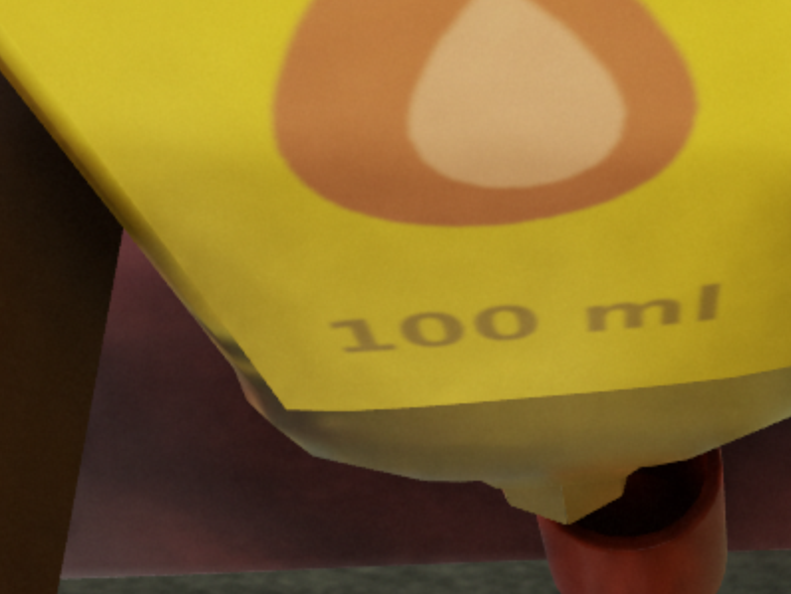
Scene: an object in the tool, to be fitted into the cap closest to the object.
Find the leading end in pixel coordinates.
(559, 443)
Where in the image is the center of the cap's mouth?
(622, 458)
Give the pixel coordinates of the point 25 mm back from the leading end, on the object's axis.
(544, 353)
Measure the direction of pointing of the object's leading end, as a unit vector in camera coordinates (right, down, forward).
[0.13, 0.59, 0.80]
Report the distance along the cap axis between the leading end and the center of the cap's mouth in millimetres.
4.1 mm
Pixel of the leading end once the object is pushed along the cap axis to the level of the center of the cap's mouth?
(564, 465)
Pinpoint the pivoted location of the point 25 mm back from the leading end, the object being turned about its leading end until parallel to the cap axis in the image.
(527, 285)
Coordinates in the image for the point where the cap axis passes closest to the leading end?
(619, 436)
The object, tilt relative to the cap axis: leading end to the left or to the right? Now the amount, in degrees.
1.2° left
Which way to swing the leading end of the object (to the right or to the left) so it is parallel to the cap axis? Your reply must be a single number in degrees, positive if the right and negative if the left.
1.2
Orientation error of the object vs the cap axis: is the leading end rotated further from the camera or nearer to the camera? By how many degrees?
15.9° further
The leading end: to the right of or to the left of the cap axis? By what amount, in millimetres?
6.1 mm left
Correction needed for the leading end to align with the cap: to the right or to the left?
Right
